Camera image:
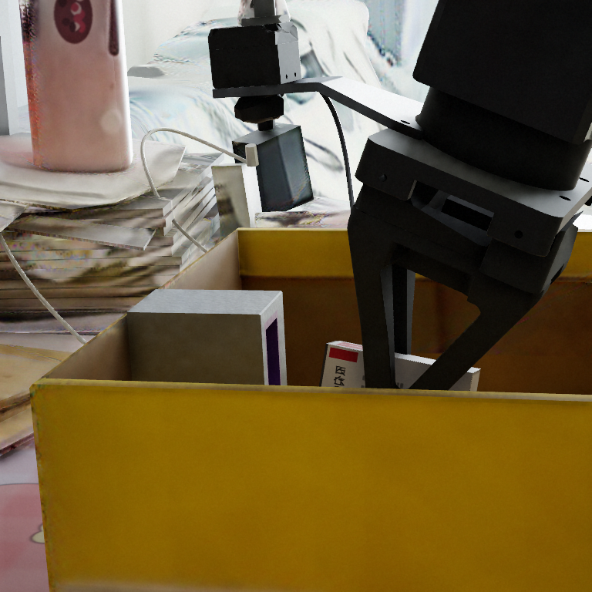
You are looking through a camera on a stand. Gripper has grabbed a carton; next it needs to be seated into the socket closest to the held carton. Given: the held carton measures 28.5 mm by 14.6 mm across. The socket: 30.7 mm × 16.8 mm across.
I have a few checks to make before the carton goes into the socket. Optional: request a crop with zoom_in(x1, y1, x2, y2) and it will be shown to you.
zoom_in(210, 280, 400, 470)
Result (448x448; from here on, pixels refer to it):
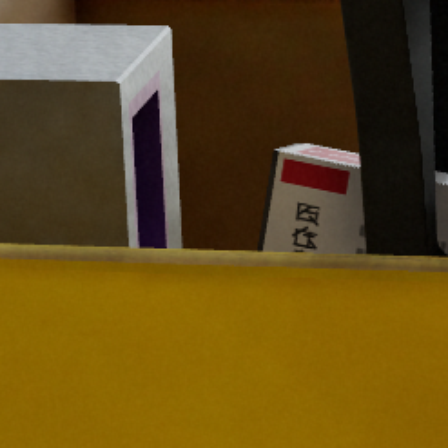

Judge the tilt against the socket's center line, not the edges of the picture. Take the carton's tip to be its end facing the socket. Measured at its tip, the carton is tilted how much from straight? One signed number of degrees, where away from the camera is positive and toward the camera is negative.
+3.3°

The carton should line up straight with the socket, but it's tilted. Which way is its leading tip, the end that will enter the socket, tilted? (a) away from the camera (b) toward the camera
a

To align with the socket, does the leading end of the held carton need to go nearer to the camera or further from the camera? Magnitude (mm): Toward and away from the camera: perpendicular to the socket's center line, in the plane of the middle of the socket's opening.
further, 5 mm

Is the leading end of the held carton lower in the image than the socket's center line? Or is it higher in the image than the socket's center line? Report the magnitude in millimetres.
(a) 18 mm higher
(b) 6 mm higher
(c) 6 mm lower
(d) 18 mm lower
c

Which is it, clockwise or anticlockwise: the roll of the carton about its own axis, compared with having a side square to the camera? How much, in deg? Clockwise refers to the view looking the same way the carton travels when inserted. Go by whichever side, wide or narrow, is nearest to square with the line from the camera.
anticlockwise, 9.2 degrees

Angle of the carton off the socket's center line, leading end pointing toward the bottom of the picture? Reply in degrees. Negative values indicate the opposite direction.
-9.8

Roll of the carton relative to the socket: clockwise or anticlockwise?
clockwise

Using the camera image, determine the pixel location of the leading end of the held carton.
(270, 236)

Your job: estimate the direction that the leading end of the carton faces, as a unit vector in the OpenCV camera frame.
[-0.94, -0.18, 0.29]

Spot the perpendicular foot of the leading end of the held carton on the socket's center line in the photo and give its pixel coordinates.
(279, 200)

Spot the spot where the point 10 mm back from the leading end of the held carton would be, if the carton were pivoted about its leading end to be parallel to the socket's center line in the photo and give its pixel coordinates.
(335, 238)

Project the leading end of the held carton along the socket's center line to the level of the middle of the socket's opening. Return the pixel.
(140, 233)

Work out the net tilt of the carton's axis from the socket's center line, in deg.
10.4 degrees
